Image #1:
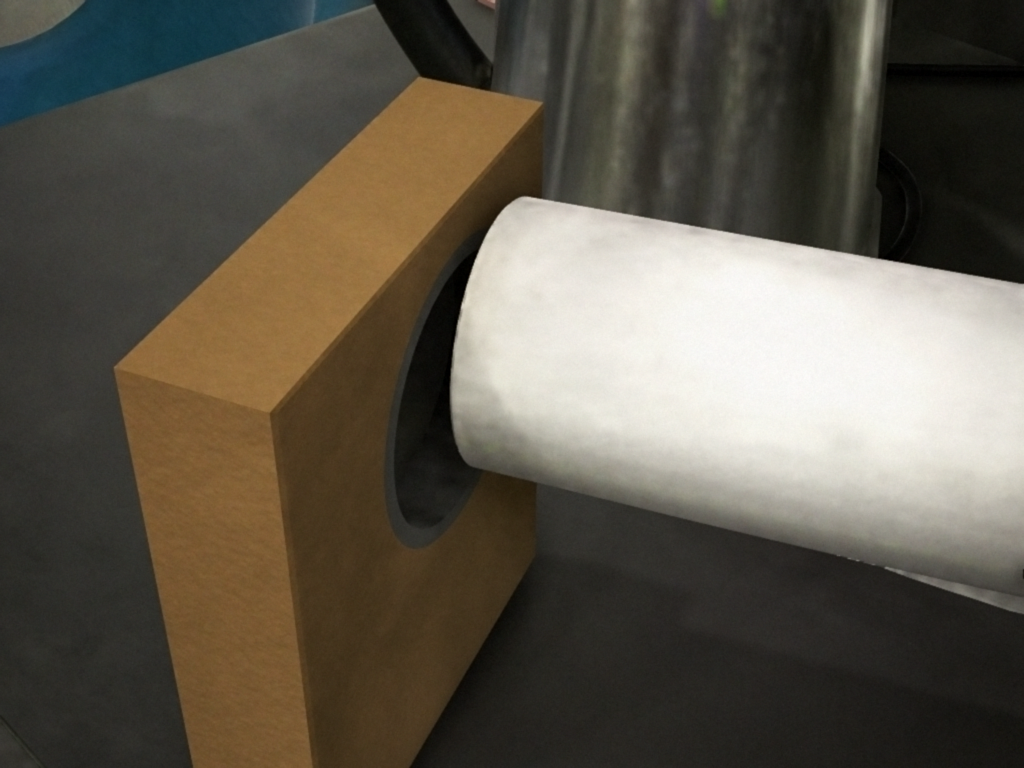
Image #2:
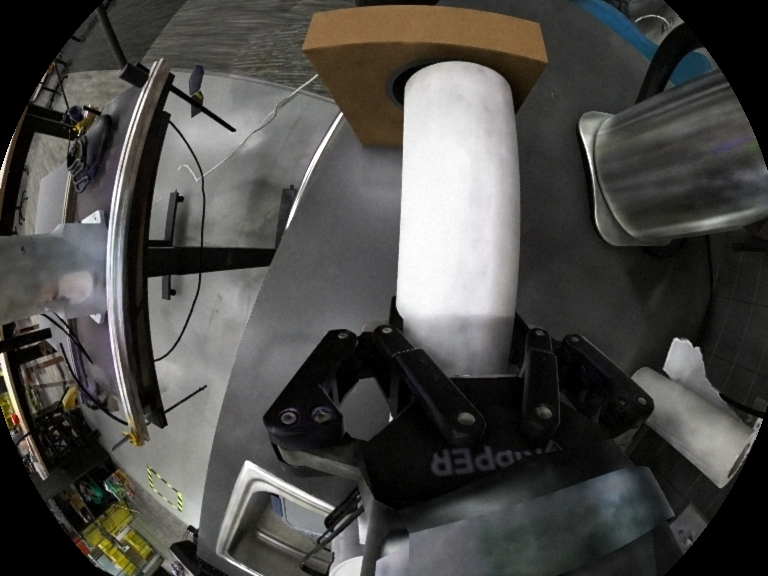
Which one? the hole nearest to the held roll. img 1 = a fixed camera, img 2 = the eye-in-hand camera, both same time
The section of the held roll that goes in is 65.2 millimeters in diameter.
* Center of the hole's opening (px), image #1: (459, 389)
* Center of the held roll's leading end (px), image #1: (499, 332)
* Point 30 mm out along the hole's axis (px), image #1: (575, 420)
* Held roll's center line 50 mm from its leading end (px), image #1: (705, 373)
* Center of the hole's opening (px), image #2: (444, 94)
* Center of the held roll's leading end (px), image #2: (457, 93)
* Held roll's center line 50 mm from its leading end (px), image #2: (460, 166)
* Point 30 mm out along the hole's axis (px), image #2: (443, 132)
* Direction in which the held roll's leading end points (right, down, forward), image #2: [0.04, -0.99, -0.09]
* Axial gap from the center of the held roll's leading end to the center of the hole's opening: 7 mm
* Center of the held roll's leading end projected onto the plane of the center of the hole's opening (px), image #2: (458, 84)
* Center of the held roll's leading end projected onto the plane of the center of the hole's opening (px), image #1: (471, 325)
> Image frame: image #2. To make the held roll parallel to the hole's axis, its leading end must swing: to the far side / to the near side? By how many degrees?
Near side, 1 degree
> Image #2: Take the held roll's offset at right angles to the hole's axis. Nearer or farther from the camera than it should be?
nearer
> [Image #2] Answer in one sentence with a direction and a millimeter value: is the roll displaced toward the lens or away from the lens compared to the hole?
It is displaced 14 mm toward the lens.
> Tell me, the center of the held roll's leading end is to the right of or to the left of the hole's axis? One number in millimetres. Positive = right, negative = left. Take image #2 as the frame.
+8
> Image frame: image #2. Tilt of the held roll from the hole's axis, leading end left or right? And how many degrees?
Left, 3 degrees
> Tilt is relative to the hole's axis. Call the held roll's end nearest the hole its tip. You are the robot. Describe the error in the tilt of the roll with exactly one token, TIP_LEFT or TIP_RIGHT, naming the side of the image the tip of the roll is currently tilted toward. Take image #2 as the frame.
TIP_LEFT
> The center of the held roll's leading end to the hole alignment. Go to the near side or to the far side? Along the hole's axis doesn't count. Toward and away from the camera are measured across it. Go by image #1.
Far side
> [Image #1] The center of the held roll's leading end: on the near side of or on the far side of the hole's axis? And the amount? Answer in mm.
Near side, 3 mm
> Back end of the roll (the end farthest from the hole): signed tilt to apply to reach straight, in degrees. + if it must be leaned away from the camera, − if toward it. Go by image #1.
-2°
